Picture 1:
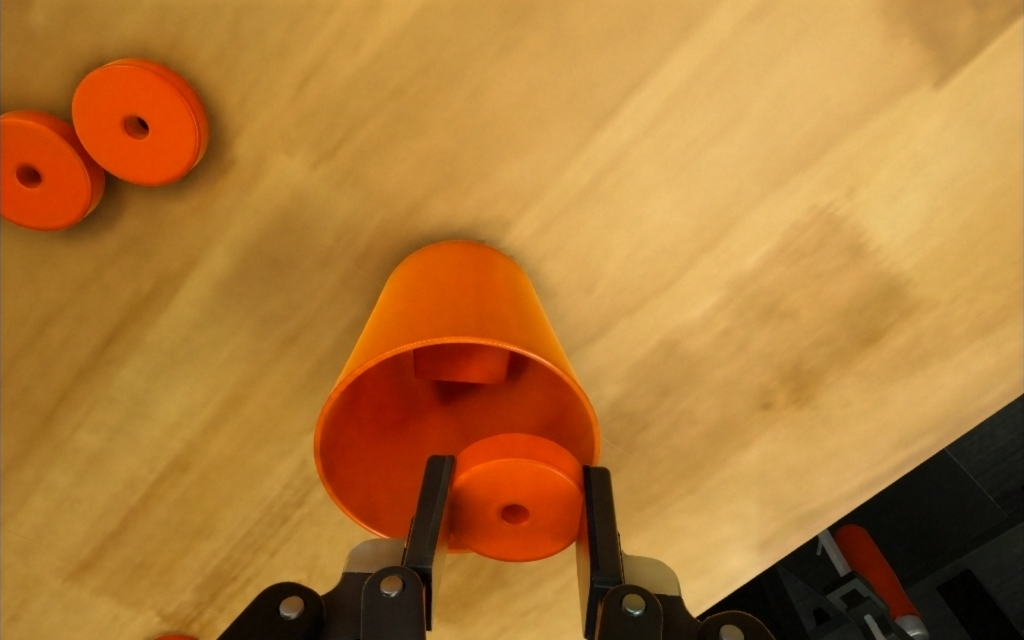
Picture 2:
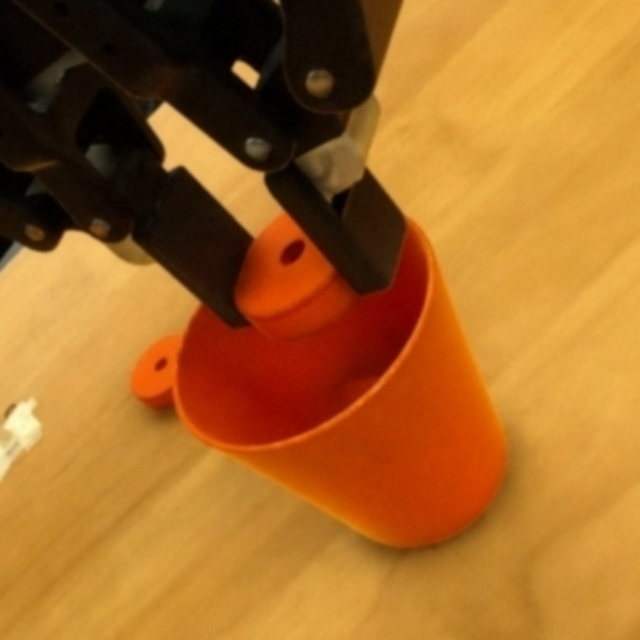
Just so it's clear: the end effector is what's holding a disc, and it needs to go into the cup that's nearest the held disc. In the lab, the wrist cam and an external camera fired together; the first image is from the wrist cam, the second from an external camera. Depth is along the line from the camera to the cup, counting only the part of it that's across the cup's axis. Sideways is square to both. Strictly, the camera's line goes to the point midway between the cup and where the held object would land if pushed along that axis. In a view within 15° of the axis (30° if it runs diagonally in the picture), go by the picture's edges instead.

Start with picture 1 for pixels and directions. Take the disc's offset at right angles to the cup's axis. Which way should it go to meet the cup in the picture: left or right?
Left
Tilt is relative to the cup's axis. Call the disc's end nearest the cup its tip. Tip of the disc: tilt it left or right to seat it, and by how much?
Left by 6°
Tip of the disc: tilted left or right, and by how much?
Right by 6°
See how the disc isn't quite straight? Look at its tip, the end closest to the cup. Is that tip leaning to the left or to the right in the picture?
Right
